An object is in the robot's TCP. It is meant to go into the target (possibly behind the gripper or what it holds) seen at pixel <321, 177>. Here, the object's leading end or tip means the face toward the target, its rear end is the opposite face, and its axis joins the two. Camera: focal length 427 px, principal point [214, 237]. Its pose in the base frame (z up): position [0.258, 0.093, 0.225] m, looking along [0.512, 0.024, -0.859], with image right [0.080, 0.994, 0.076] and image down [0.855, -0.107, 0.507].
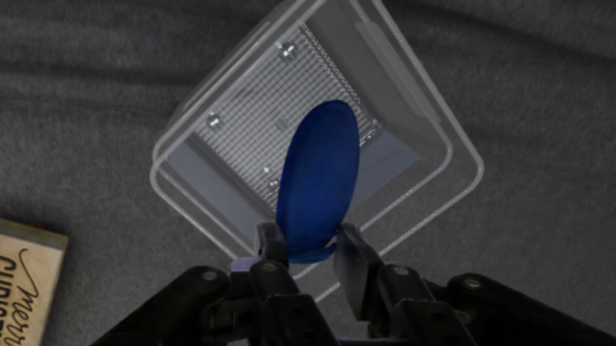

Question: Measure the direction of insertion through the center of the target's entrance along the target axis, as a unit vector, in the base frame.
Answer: [0.00, 0.00, -1.00]
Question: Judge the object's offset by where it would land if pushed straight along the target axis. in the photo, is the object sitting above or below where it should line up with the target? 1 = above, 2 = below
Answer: 2
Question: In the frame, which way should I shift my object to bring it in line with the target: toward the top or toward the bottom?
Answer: top
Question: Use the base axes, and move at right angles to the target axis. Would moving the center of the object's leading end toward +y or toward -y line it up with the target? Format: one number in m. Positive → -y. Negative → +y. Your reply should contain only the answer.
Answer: -0.0033
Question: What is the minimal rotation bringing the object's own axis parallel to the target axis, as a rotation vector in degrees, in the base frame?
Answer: [-4, 5, 0]
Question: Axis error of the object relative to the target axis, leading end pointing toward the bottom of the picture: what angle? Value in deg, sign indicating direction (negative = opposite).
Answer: 4
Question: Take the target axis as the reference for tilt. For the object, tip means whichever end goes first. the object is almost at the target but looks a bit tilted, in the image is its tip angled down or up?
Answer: its tip is angled down.
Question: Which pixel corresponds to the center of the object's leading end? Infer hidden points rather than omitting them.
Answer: [316, 188]
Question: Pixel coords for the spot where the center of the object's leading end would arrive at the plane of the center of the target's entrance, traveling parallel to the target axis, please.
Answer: [313, 182]
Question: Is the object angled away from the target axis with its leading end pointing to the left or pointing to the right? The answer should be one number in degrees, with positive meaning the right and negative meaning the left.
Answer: 4
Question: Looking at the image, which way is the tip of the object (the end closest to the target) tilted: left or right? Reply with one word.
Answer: right
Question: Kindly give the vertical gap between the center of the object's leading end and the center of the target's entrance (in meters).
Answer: 0.0051 m
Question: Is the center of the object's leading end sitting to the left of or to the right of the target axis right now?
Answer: left
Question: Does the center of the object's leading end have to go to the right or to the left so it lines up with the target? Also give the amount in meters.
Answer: right, 0.0032 m
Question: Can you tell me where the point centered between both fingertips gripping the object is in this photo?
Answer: [306, 246]
